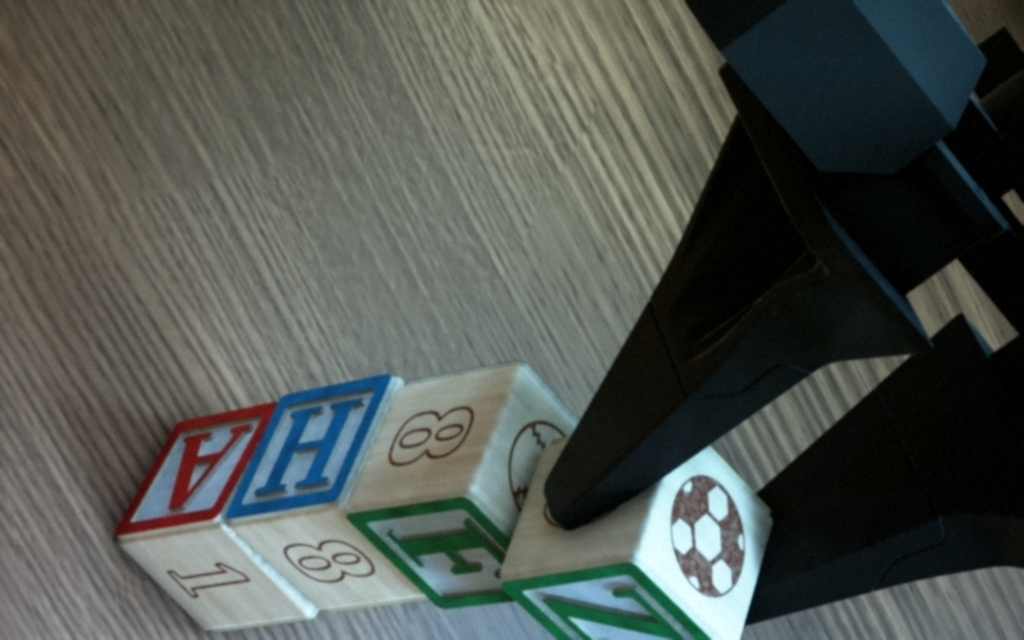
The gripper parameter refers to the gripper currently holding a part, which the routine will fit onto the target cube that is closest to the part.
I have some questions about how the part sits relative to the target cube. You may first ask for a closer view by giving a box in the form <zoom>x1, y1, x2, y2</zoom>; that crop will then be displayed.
<zoom>320, 140, 820, 640</zoom>
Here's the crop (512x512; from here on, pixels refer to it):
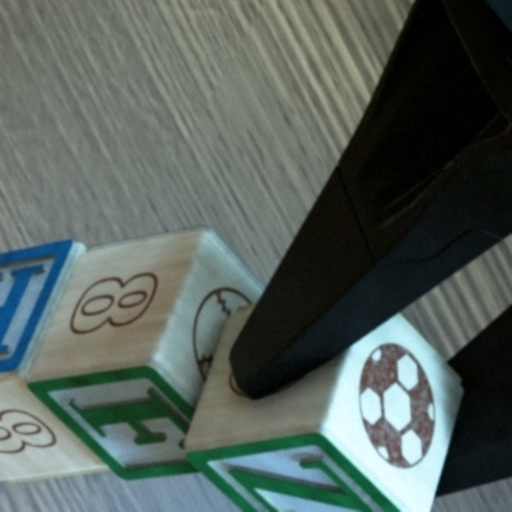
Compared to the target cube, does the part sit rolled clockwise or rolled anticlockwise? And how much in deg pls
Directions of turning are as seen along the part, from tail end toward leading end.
anticlockwise, 1.3 deg
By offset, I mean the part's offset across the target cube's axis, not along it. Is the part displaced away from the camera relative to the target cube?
Yes
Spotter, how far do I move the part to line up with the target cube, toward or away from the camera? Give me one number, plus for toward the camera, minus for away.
+2 mm
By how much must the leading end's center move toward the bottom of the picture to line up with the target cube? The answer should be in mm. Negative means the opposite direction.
-15
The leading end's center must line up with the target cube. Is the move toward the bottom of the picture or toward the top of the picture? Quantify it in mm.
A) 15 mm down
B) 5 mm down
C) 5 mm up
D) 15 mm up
D
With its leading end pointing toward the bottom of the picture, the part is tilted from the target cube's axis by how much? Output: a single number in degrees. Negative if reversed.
1.0
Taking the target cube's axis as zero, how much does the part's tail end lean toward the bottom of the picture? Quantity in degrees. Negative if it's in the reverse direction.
-1.0
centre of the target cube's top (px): (231, 344)
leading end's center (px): (256, 429)
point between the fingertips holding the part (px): (301, 438)
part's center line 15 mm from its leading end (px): (326, 417)
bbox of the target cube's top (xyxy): [150, 220, 307, 468]
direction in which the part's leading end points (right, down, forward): [-0.75, 0.18, 0.63]
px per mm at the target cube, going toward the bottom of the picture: 6.0
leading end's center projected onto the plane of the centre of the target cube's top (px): (251, 429)
